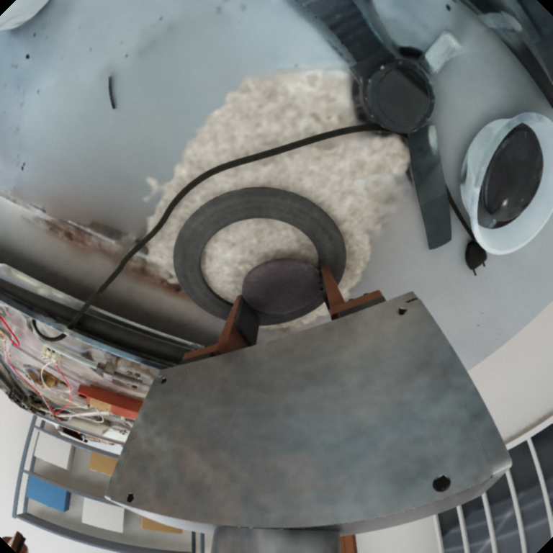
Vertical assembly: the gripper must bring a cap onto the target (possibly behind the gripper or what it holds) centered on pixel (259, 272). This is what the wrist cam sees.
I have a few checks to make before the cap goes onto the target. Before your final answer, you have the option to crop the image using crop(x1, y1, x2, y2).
crop(90, 120, 420, 450)
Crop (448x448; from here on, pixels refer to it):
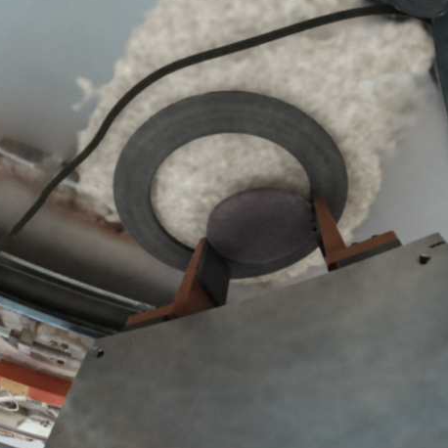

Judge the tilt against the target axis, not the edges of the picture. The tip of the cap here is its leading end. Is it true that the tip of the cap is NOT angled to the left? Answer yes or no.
no

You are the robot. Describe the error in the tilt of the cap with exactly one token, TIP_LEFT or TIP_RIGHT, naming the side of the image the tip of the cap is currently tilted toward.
TIP_LEFT

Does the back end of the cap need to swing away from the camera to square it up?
No

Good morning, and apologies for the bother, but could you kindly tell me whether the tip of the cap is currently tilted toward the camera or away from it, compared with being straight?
Toward

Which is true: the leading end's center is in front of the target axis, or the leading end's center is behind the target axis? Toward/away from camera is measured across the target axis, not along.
behind

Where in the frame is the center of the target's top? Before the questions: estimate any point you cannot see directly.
[230, 207]

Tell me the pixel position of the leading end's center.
[260, 225]

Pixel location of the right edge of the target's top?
[346, 200]

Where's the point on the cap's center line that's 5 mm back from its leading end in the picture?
[261, 232]

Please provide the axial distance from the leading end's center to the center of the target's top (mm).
3.6 mm

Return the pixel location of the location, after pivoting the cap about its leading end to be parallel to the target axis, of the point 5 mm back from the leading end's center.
[261, 231]

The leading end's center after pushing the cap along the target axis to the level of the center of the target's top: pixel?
[259, 220]
